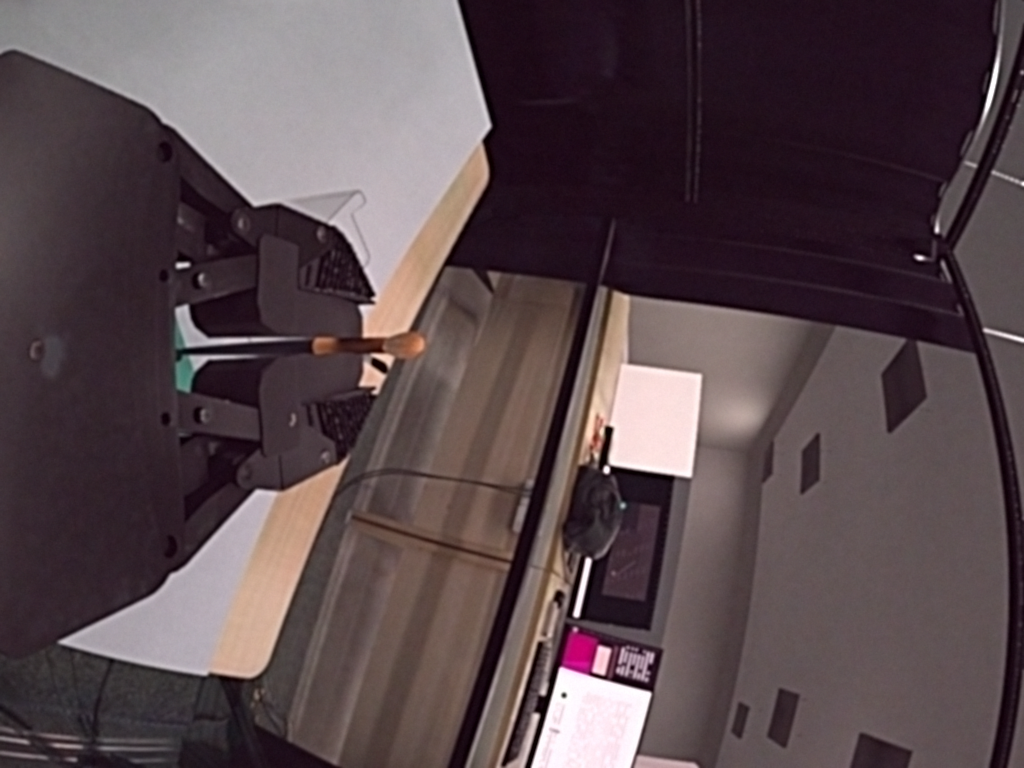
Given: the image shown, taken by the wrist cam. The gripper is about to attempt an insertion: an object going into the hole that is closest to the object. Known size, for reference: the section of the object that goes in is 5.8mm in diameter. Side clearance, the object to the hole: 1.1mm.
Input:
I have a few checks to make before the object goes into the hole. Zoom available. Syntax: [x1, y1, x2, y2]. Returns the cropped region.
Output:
[140, 300, 240, 400]
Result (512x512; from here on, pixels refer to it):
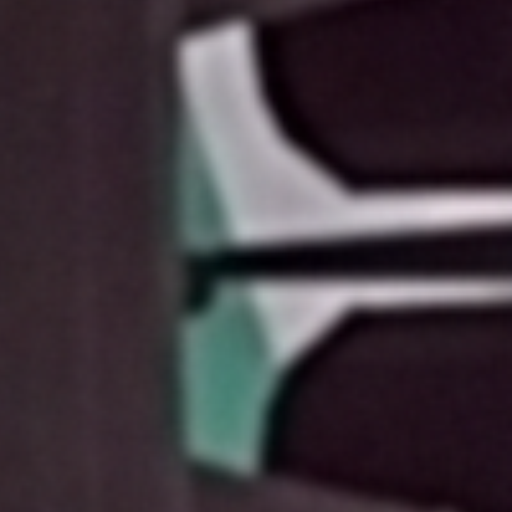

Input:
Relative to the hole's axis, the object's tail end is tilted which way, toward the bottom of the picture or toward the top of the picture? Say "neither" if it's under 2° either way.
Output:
Up

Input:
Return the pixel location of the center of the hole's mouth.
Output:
(191, 283)

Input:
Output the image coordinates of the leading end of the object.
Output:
(212, 264)

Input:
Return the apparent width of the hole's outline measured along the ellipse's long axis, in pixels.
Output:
72

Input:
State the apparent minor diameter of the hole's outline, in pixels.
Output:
56

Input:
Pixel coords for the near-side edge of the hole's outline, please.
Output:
(163, 278)

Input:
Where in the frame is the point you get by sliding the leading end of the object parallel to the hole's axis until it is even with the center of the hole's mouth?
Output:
(190, 260)
